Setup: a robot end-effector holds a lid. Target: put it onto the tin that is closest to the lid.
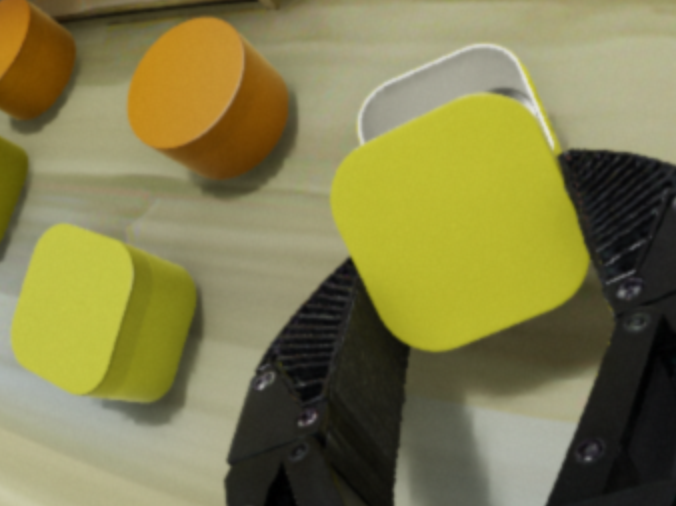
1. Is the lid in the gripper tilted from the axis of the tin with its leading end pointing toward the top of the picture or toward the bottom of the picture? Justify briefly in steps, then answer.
Leading end at [464, 220]
10 mm back along its center line: [457, 226]
If it were straight, that would be at [453, 208]
The difference has a component of 16.8 px toward the bottom of the picture
At about 4.01 px/mm, that's 16.8 / 4.01 = 4.2 mm
Its rear end leans asin(4.2 / 10) = 25° that way, so its leading end points toward the top of the picture
=> Up
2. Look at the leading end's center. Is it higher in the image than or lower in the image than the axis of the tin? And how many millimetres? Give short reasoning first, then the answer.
Leading end at [464, 220], tin at [451, 136]
Gap along the axis ≈ 15.1 mm
Pushed straight on, it lands at [478, 235]
Its miss has a component of 102.0 px toward the bottom of the picture
Scale that way ≈ 3.38 px/mm
Offset = 102.0 / 3.38 = 30.2 mm
=> Lower, 30.2 mm
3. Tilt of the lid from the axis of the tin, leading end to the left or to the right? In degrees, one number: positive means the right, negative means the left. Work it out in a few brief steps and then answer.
Leading end at [464, 220]
10 mm back along its center line: [457, 226]
If it were straight, that would be at [453, 208]
The difference has a component of 2.5 px to the right
At about 4.05 px/mm, that's 2.5 / 4.05 = 0.6 mm
Its rear end leans asin(0.6 / 10) = 3° that way, so its leading end points to the left
=> -3
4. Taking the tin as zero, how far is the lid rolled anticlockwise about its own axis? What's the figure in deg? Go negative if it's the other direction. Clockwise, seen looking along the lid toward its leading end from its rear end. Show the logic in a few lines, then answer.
Across its leading end, its midline runs from [418, 121] to [509, 317]
Matched to the tin, that would run from [419, 120] to [508, 317]
So it's rolled about 1° anticlockwise
=> 1
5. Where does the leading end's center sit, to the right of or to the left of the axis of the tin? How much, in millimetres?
Right, 7.9 mm
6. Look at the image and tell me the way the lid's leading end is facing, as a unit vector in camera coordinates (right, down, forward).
[0.17, -0.15, 0.97]
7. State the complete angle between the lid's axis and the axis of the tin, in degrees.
25°
